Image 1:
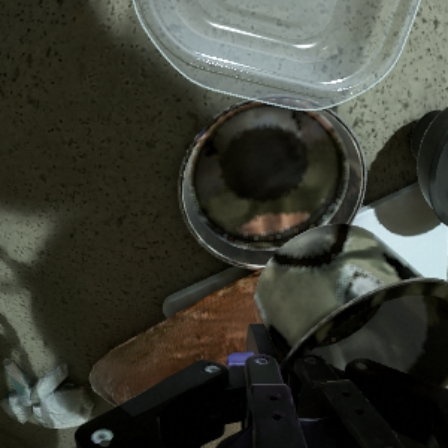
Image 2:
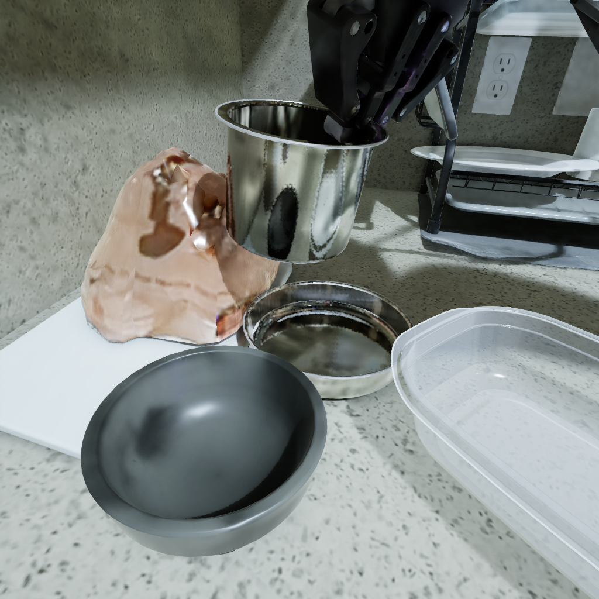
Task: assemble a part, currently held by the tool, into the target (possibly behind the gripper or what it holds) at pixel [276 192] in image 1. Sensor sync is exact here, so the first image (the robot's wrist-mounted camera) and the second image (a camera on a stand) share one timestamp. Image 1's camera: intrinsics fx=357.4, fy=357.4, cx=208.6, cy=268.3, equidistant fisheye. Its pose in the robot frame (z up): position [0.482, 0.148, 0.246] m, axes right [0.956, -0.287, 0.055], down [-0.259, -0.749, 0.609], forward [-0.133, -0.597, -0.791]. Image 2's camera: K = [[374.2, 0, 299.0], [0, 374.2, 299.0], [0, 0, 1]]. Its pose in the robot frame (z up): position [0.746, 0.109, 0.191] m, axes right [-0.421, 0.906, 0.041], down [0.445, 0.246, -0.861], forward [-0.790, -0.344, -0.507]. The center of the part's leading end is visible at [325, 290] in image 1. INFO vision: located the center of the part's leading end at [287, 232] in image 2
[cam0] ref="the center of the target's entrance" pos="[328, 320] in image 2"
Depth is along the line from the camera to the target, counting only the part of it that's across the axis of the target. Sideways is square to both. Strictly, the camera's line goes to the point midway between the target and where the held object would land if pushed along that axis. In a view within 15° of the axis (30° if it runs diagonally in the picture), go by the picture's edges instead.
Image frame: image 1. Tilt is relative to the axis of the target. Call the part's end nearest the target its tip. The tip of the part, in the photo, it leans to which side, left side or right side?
left

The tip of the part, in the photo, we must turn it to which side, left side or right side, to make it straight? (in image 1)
right

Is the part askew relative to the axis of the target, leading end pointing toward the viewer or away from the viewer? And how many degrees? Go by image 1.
Away, 7 degrees

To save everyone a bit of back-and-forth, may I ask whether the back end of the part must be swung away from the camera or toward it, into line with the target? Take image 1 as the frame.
Away

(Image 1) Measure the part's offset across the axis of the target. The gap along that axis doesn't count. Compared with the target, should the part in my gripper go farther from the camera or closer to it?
It should go closer to the camera.

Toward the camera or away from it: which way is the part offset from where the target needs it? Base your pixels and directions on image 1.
Away
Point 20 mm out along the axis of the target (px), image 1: [283, 205]
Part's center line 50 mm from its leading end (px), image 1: [359, 345]
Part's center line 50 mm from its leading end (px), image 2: [298, 161]
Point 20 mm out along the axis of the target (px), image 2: [330, 298]
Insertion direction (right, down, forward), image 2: [-0.04, 0.86, 0.51]
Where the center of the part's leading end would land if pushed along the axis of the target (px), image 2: [285, 314]
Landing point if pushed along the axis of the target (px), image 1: [296, 228]

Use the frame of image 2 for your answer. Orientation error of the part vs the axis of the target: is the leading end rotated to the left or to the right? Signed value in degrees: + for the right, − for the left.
-6
